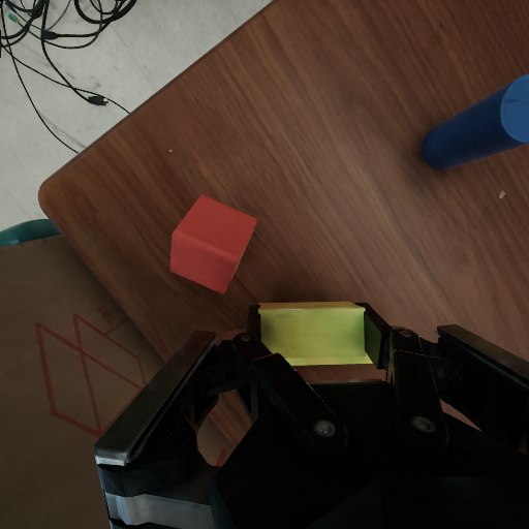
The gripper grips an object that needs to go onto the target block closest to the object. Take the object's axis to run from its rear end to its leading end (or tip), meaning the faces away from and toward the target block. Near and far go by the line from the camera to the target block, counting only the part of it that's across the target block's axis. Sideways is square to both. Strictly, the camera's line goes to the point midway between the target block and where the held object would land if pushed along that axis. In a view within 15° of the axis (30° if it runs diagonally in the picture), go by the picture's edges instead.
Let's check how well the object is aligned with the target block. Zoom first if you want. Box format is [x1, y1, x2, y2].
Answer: [180, 190, 440, 450]
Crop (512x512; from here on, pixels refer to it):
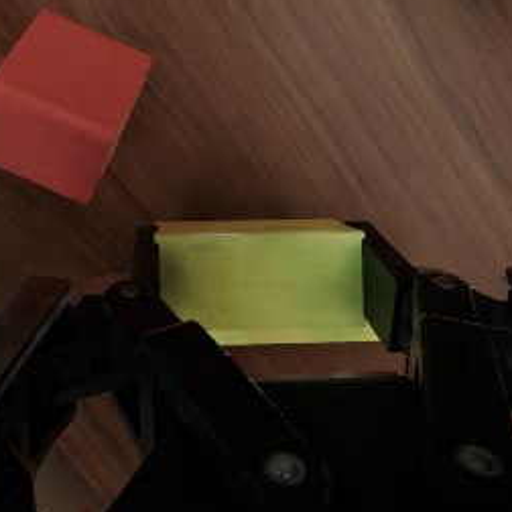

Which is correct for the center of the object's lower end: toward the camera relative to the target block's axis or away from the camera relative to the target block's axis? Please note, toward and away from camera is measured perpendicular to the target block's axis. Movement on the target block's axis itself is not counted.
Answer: Toward

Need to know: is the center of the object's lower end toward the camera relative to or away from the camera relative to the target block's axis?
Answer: Toward

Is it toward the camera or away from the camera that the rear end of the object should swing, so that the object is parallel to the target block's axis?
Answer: Away

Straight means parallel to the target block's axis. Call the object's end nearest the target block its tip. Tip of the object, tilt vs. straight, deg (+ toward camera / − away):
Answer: -7°

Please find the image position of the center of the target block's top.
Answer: (268, 305)

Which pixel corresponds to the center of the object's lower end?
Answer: (244, 260)

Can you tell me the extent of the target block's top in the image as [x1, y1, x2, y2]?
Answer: [138, 261, 397, 348]

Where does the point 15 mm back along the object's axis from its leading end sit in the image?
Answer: (251, 271)

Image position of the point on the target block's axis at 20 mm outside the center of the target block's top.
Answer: (280, 334)

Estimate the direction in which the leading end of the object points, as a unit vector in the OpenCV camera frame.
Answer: [-0.02, -0.01, 1.00]

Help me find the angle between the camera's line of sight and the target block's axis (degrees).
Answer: 27

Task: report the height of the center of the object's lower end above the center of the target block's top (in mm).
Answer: 3.6

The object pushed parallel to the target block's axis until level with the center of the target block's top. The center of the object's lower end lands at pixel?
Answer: (242, 257)
